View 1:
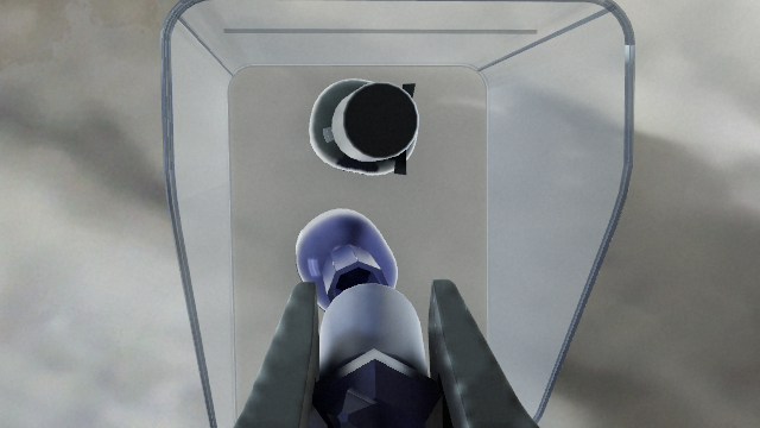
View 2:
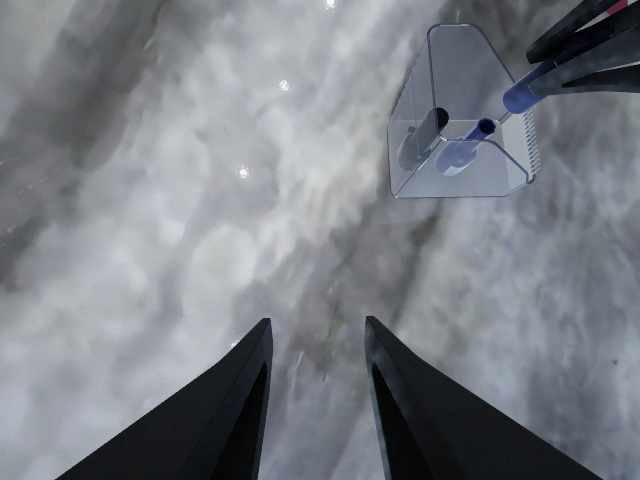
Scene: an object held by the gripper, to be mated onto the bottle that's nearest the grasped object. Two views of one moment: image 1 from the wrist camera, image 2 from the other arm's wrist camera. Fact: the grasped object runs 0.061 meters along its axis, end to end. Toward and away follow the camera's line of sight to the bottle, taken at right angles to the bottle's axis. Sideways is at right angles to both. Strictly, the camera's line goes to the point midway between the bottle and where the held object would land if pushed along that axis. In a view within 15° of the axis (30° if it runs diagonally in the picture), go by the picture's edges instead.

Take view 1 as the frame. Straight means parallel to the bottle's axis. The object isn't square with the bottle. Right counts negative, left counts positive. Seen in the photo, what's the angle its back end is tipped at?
4°

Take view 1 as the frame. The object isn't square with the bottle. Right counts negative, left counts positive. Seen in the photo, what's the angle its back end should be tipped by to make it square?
-4°

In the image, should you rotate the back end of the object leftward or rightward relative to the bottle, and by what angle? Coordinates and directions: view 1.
Rightward, 4°

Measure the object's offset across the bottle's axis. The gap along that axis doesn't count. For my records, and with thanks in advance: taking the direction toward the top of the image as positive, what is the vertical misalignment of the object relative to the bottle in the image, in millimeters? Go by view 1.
-1.8 mm

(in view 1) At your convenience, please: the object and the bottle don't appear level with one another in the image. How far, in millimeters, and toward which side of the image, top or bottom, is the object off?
Toward the bottom, 1.8 mm

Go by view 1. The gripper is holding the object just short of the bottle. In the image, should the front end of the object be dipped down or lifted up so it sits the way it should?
down

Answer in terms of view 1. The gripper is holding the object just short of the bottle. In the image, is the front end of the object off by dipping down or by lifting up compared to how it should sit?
up
